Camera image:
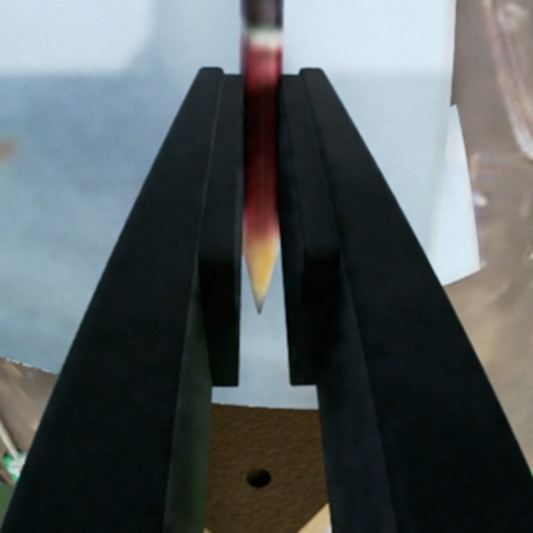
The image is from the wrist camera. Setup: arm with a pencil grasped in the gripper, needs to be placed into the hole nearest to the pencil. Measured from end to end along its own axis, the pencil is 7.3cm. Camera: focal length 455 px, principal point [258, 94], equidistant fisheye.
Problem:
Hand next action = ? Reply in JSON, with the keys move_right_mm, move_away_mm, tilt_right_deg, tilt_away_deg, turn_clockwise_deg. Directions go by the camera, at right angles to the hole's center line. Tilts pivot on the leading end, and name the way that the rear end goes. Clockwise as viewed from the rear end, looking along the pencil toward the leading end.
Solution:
{"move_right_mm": -0.3, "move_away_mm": -1.6, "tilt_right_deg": -1, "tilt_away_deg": -6, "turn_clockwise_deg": 0}
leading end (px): [259, 313]
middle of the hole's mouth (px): [258, 478]
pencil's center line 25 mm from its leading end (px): [260, 192]
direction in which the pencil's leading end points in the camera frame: [-0.01, 0.99, 0.13]
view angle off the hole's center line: 28.6°
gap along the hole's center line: 6.3 cm
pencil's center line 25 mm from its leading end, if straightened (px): [259, 198]
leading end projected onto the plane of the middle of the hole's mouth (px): [259, 473]
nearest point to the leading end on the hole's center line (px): [257, 318]
